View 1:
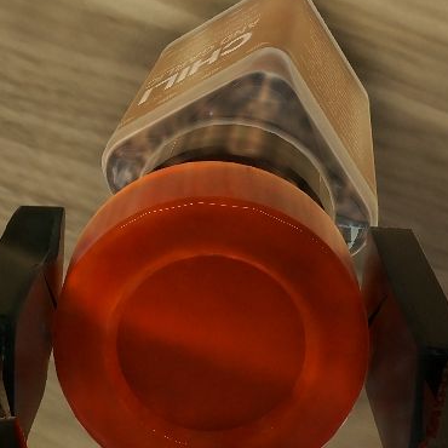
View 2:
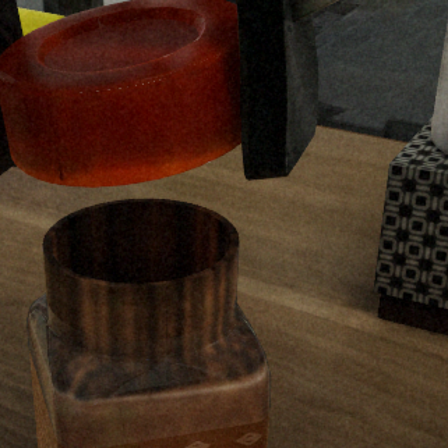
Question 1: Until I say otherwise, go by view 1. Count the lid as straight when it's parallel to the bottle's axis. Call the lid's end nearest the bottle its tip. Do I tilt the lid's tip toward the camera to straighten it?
Yes.
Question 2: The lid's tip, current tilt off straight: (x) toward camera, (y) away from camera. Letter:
y
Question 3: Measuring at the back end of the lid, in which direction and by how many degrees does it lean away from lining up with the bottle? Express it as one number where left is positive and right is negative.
-5.0°
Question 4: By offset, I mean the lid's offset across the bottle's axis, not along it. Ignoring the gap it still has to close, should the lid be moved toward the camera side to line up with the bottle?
No
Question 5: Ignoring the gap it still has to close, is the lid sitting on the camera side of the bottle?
Yes
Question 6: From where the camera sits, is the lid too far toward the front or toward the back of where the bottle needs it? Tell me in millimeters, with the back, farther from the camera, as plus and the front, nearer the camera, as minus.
-1.8 mm
